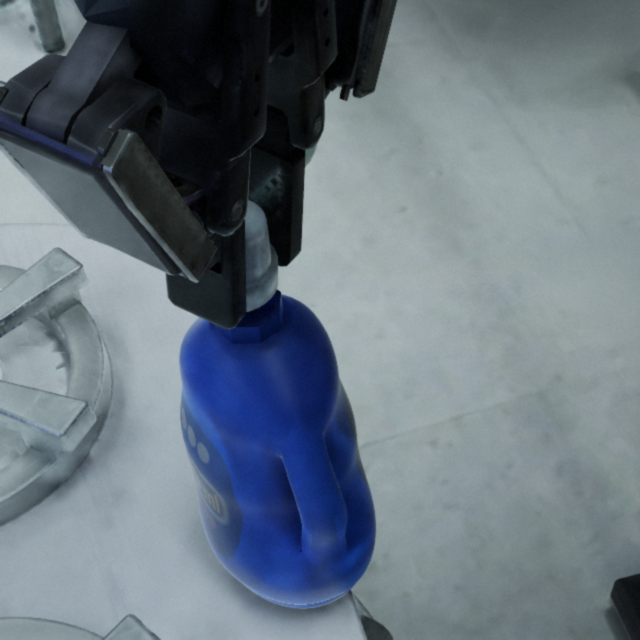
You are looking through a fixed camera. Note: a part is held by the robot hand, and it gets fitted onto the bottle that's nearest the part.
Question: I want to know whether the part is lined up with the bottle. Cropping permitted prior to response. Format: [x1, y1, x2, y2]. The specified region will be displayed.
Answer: [140, 210, 290, 360]
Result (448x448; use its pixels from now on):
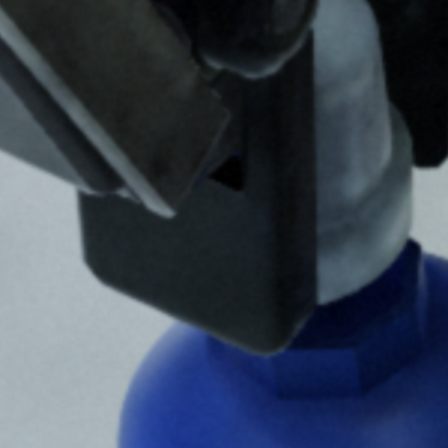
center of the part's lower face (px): (279, 218)
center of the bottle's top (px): (319, 275)
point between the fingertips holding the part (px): (286, 204)
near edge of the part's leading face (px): (295, 314)
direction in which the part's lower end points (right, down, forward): [-0.02, 0.69, 0.73]
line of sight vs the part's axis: 45 deg
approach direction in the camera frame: [0.08, 0.69, 0.72]
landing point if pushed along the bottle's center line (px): (285, 254)
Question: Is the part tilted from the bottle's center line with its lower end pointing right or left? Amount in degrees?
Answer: 6 deg left
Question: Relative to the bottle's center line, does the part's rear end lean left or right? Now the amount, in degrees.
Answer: 6 deg right
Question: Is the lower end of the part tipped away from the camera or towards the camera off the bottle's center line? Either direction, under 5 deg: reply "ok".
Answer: ok
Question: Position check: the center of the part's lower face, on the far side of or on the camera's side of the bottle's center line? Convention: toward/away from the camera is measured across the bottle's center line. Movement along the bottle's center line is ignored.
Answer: far side
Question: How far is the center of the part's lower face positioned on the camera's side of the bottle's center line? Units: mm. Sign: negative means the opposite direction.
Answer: -3.6
